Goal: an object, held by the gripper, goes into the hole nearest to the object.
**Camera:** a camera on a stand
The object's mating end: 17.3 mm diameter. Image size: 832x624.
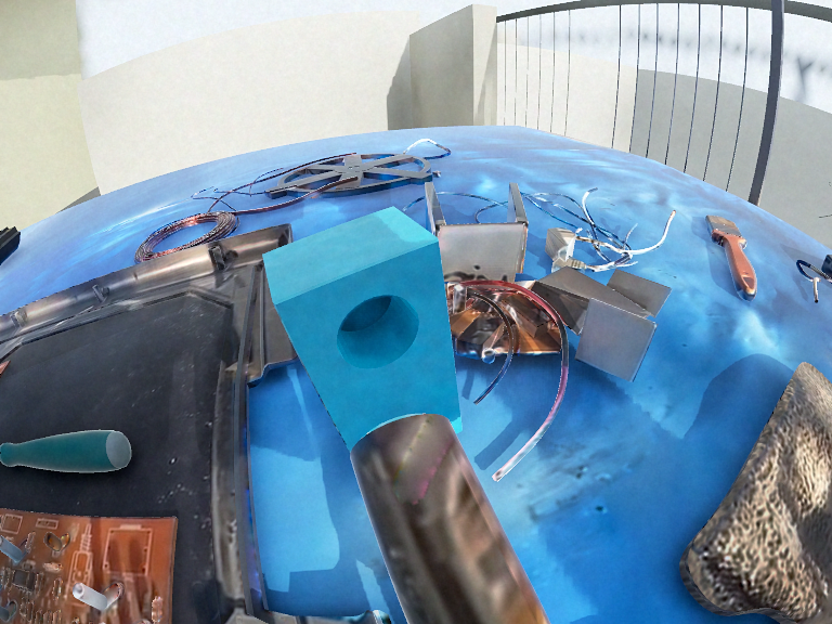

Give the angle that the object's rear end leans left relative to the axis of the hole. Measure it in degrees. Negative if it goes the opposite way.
8
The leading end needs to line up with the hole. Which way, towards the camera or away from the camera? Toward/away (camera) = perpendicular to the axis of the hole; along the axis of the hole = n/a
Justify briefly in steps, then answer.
Leading end at (398, 435), hole at (379, 334)
Gap along the axis ≈ 29.0 mm
Pushed straight in, it lands at (345, 337)
Its miss has a component of 14.0 px towards the camera
Scale that way ≈ 3.47 px/mm
Offset = 14.0 / 3.47 = 4.0 mm
Final answer: away
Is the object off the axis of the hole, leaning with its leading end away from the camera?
no
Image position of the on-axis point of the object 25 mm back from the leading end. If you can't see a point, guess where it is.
(458, 579)
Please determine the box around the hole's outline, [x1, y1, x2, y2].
[336, 295, 418, 368]
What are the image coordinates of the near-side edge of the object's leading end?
(381, 415)
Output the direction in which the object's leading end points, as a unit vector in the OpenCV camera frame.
[-0.35, -0.67, 0.65]
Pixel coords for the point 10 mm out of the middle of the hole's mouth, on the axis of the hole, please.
(396, 360)
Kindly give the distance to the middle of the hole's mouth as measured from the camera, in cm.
8.5 cm
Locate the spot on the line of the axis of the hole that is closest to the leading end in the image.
(440, 425)
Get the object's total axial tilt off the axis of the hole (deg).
12°
